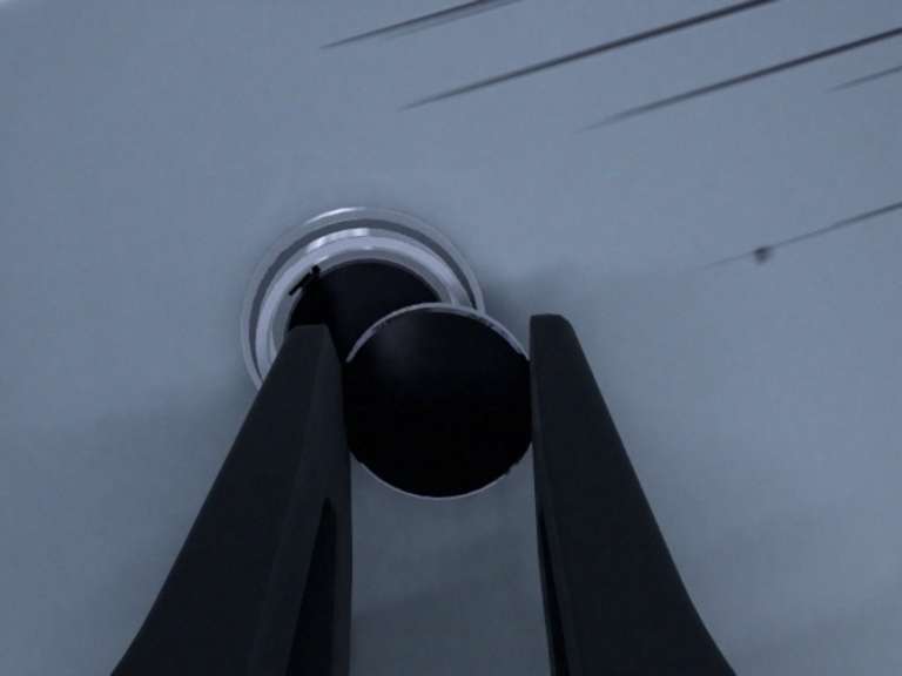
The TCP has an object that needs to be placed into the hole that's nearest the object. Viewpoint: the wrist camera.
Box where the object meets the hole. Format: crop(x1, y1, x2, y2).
crop(130, 110, 620, 600)
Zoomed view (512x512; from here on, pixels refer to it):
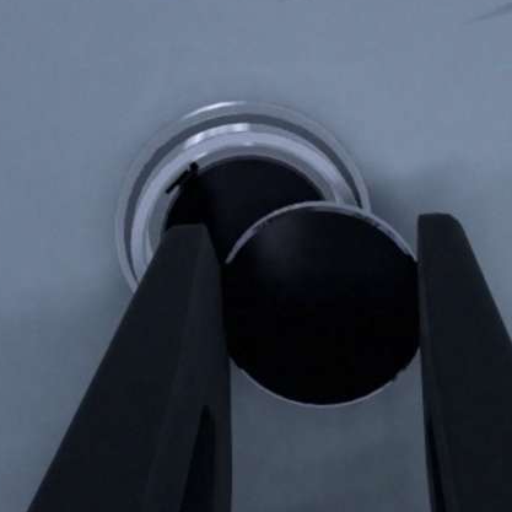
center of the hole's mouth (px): [249, 246]
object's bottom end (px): [322, 299]
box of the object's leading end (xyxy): [220, 199, 425, 394]
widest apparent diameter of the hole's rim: 204 px
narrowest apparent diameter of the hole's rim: 193 px
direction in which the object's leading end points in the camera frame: [0.03, -0.26, 0.97]
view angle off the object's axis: 19°
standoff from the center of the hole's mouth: 15.4 mm
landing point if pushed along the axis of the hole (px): [304, 252]
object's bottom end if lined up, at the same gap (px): [259, 292]
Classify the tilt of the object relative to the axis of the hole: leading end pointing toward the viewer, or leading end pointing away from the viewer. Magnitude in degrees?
away, 4°
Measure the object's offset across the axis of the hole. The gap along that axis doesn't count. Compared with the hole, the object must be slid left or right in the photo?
Left
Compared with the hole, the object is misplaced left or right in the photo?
Right
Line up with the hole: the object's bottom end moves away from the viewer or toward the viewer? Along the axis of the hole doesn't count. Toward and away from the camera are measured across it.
toward
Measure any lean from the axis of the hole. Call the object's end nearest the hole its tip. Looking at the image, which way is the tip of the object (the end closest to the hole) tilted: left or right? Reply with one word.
right
